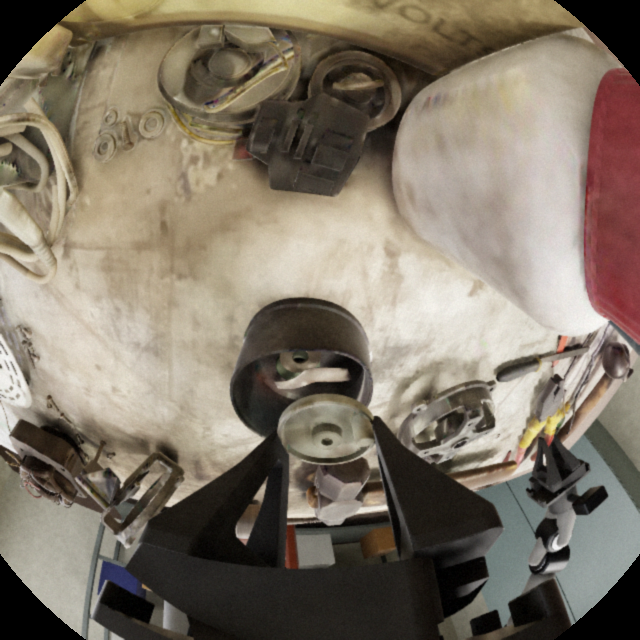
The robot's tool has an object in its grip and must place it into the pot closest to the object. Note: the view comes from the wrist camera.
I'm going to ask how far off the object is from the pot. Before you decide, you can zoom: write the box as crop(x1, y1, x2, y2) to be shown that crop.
crop(180, 270, 470, 560)
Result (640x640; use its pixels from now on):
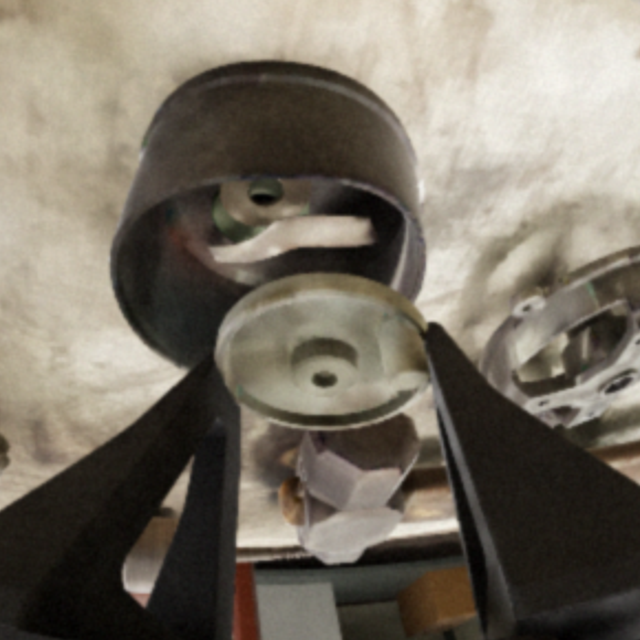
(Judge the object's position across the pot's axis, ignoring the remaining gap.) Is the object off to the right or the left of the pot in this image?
The right
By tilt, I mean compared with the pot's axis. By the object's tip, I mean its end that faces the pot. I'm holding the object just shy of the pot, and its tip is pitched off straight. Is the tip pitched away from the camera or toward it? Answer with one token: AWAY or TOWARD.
AWAY
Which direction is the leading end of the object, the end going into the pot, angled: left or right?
right
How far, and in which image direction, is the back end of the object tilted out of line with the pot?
10° to the left
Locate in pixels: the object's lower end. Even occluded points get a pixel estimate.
x=324, y=350
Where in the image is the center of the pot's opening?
x=268, y=301
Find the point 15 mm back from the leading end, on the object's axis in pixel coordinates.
x=322, y=408
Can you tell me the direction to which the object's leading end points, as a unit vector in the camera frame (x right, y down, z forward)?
[0.04, -0.43, 0.90]
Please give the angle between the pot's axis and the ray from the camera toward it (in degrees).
47°
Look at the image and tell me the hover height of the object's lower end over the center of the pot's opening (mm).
16.1 mm
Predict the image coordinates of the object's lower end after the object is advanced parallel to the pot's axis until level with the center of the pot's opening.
x=312, y=295
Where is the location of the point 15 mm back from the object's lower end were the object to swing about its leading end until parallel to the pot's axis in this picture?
x=336, y=410
